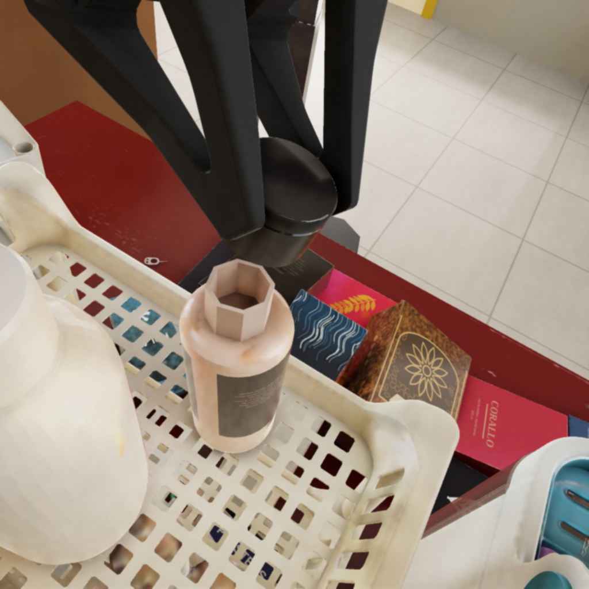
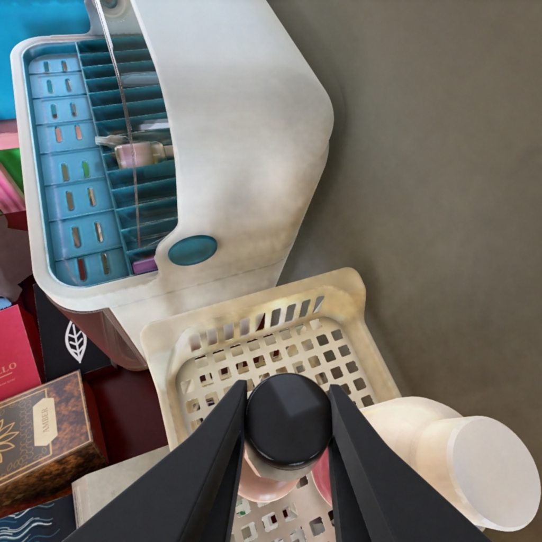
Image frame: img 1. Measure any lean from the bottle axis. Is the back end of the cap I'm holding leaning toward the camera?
Yes.
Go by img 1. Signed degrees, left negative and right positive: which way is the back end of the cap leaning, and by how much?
+16°
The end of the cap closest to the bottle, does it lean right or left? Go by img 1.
It leans left.
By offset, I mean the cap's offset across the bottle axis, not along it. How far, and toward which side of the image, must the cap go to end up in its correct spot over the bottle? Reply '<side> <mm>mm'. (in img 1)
left 4mm
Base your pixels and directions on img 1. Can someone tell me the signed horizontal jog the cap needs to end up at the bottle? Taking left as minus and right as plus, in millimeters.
-4 mm
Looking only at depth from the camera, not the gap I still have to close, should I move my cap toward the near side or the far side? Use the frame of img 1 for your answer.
Toward the far side.
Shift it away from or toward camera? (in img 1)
Away
